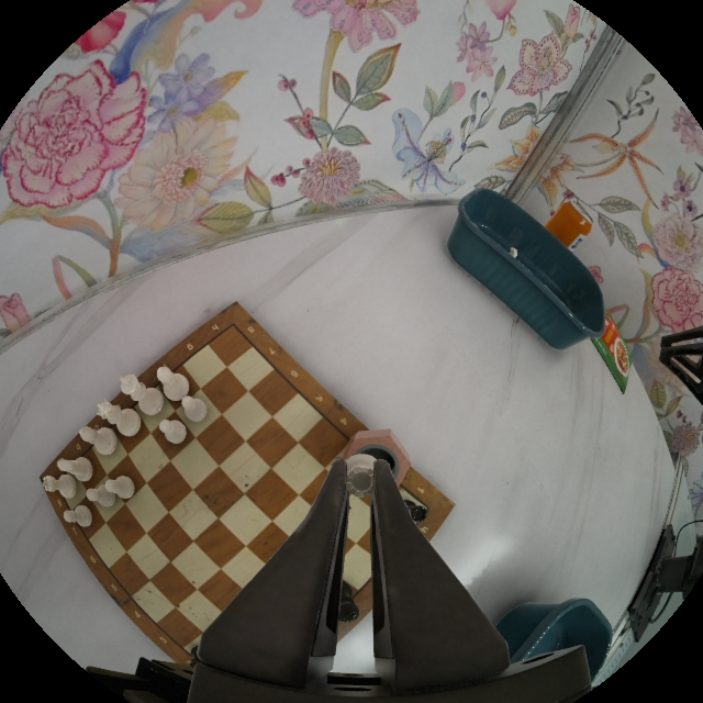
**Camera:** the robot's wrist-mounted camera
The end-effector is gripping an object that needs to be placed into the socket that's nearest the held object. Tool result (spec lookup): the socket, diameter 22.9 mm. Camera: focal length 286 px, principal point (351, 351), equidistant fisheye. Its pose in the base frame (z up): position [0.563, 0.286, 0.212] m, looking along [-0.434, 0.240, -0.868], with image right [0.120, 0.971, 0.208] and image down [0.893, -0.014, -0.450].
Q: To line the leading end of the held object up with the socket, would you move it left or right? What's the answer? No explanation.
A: right

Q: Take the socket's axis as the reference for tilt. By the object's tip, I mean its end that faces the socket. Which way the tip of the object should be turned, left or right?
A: It should be turned to the right.

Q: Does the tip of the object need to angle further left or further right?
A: Further right

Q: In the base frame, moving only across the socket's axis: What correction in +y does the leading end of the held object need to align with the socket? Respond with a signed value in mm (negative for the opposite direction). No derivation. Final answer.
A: +3
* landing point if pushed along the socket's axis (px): (368, 451)

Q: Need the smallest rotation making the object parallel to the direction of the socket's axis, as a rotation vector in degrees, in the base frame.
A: [8, 13, 3]
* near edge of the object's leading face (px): (366, 454)
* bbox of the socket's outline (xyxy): [354, 448, 395, 486]
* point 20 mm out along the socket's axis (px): (372, 480)

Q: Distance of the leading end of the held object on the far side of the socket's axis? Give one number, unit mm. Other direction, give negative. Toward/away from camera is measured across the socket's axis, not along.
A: -8

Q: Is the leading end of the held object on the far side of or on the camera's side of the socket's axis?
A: camera's side

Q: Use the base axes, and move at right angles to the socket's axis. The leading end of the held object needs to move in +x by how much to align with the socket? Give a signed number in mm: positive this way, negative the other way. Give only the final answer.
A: +9
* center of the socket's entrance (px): (374, 467)
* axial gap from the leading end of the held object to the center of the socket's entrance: 36 mm

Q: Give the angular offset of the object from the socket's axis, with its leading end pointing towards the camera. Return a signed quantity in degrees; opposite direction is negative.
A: -16

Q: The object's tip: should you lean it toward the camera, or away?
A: toward
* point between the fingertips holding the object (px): (362, 468)
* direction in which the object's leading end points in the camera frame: [0.03, 0.32, 0.95]
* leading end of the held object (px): (361, 474)
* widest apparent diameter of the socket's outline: 41 px
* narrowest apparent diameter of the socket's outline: 38 px
